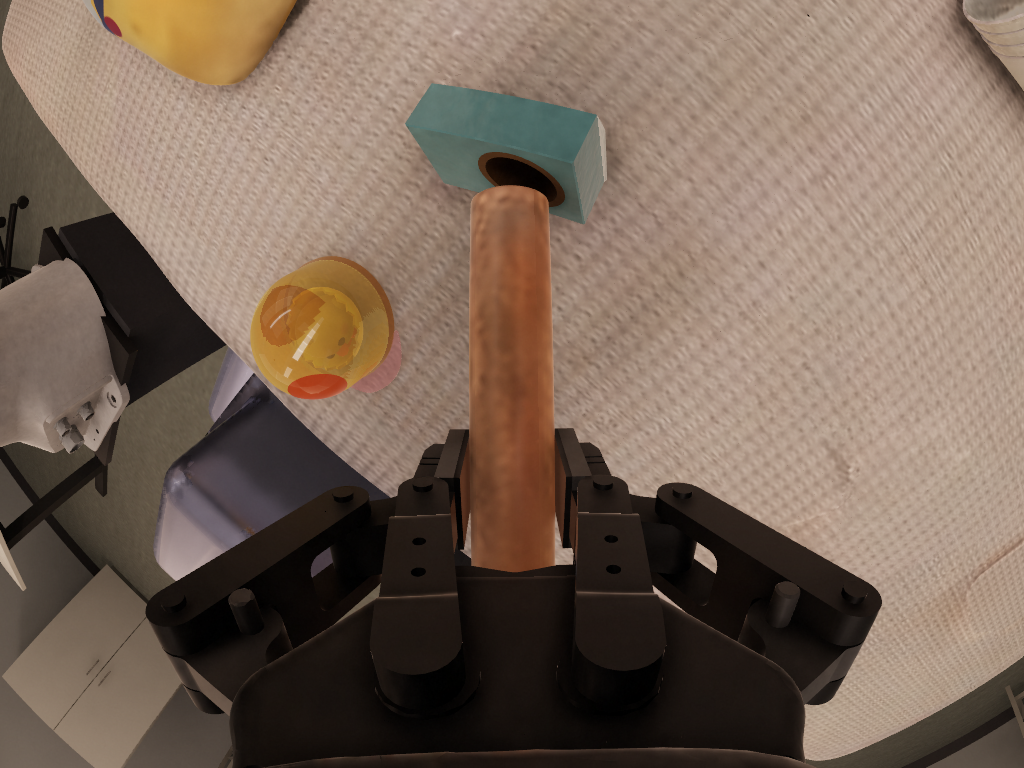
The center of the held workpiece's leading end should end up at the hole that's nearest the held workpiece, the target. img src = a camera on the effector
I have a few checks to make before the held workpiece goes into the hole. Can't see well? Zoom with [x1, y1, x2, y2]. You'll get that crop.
[270, 70, 700, 500]
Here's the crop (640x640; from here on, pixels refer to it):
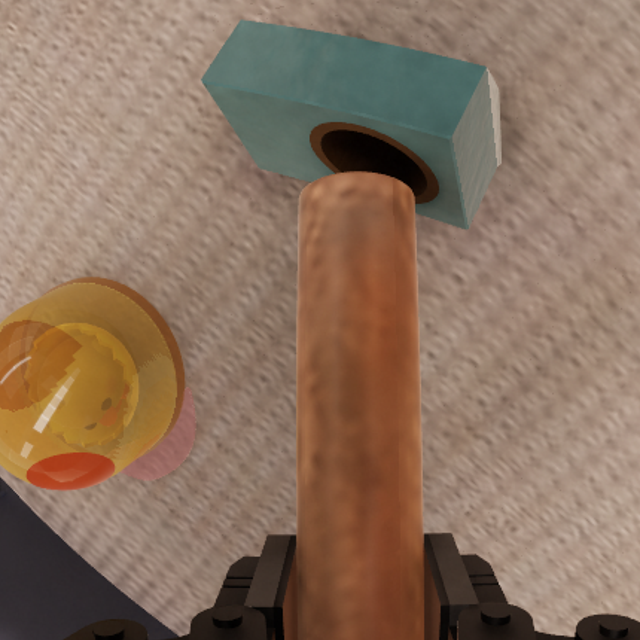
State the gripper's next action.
Tilt the held workpiece's back end 24° left and 7° away from the camera, pivoting on its leading end. Then guide it straight in.
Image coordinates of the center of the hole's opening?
(373, 164)
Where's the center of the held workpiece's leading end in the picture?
(356, 197)
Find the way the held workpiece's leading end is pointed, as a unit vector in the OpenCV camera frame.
[-0.01, -1.00, 0.09]
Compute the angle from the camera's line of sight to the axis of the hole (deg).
65°
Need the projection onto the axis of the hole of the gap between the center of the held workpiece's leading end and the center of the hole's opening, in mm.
9 mm
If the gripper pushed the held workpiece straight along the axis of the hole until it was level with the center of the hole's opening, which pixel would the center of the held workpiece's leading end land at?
(373, 165)
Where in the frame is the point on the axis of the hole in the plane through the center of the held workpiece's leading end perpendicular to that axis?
(356, 196)
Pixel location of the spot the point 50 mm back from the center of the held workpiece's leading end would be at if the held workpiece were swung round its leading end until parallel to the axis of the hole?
(258, 394)
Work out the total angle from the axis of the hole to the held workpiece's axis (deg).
25°
